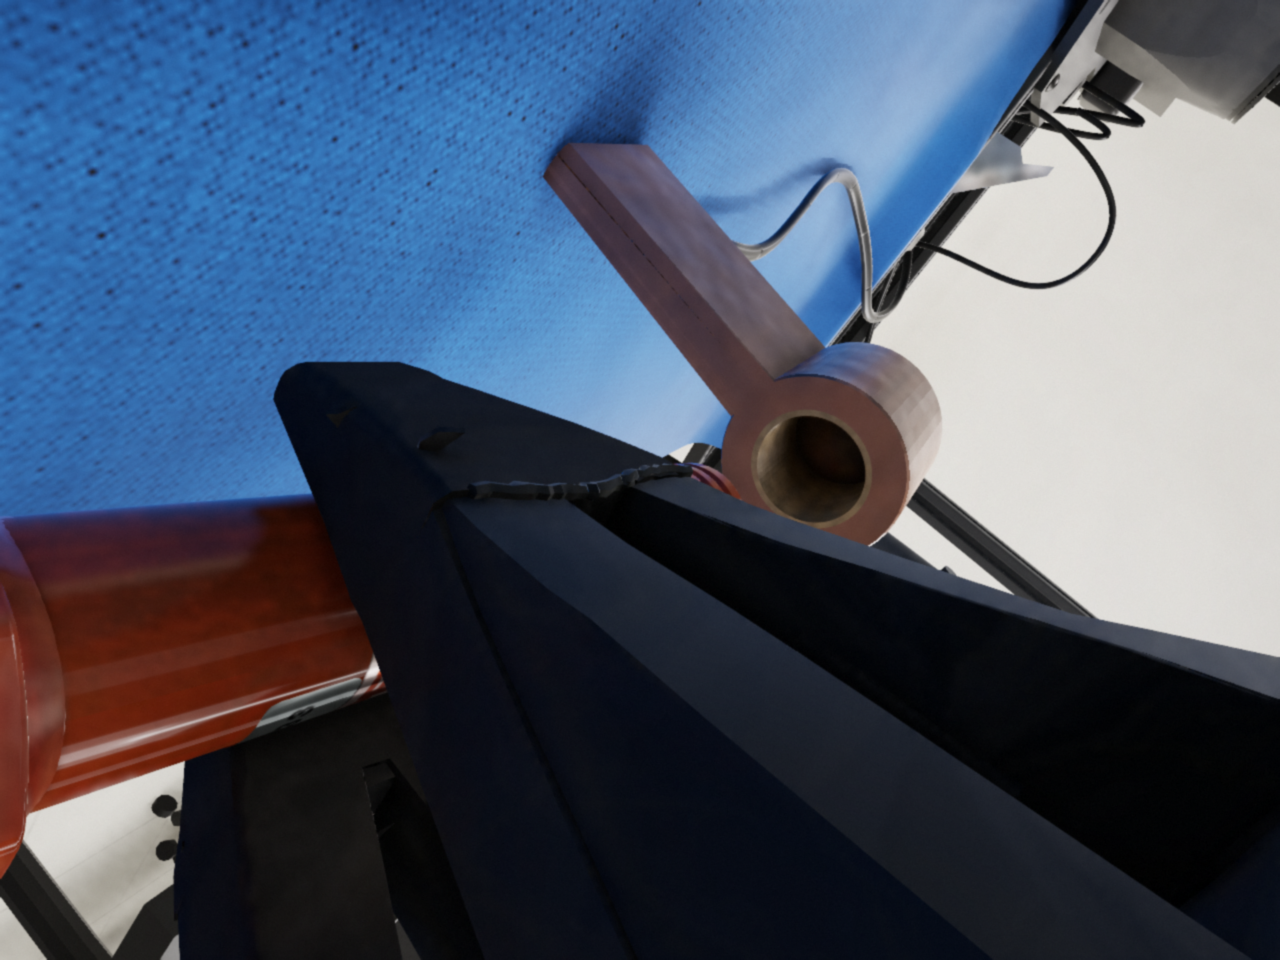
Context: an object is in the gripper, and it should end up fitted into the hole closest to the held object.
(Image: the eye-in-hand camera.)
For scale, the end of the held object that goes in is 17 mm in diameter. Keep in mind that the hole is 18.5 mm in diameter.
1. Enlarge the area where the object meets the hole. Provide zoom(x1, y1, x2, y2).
zoom(560, 330, 890, 660)
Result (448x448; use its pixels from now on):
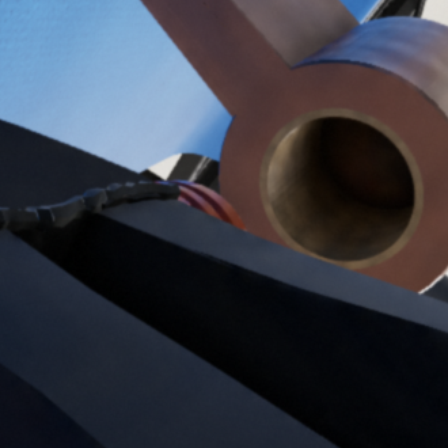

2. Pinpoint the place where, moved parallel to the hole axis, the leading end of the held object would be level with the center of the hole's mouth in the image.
x=290, y=172

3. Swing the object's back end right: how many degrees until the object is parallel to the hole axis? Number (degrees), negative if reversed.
5

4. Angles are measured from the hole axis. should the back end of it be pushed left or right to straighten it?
right

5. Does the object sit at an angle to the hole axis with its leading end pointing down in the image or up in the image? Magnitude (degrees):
14° down

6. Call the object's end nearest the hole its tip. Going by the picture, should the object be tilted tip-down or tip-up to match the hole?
tip-up

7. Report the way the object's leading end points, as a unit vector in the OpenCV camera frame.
[0.52, -0.05, 0.85]

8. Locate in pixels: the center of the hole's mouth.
x=338, y=190

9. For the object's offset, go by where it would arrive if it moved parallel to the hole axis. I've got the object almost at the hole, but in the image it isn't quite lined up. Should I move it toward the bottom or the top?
bottom

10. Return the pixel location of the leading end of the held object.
x=182, y=262

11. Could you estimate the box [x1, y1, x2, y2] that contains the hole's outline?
[267, 116, 414, 260]

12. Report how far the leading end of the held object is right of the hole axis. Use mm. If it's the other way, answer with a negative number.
-6.4

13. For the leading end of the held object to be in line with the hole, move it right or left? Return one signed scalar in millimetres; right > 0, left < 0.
6.4

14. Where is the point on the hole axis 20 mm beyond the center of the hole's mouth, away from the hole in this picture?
x=283, y=243

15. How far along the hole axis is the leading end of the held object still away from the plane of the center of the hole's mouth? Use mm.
32.9 mm
